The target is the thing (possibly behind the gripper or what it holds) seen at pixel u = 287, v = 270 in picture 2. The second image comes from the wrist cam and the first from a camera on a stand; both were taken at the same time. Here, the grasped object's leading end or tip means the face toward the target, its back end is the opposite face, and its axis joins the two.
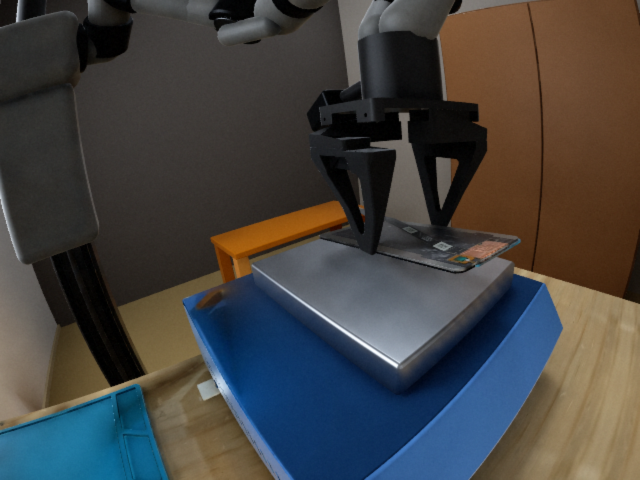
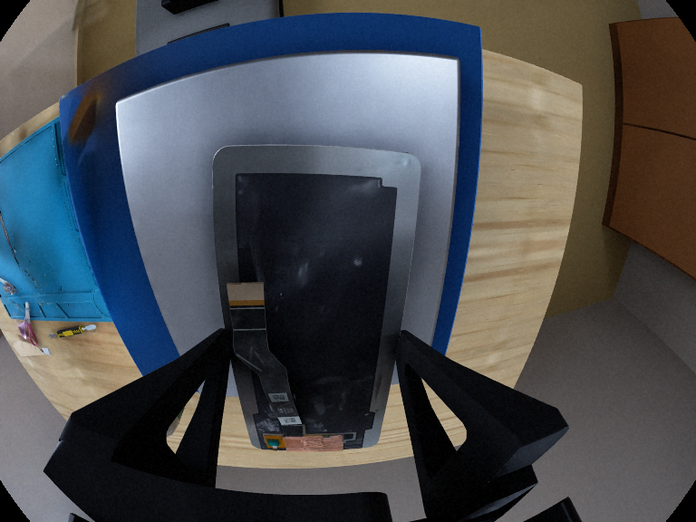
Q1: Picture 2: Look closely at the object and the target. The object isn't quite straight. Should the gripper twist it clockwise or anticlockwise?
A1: anticlockwise

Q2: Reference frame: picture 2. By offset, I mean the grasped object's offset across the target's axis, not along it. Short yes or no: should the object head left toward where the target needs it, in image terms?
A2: Yes

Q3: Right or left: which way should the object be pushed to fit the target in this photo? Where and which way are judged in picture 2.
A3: It should be pushed to the left.

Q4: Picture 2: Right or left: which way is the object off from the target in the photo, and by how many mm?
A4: Right, 14.2 mm

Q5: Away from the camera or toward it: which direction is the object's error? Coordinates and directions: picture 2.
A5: Away from the camera.

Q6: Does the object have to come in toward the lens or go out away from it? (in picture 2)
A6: in

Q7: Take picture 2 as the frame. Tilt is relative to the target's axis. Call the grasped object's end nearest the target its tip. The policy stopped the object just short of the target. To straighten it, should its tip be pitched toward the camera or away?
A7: Its tip should be pitched toward the camera.
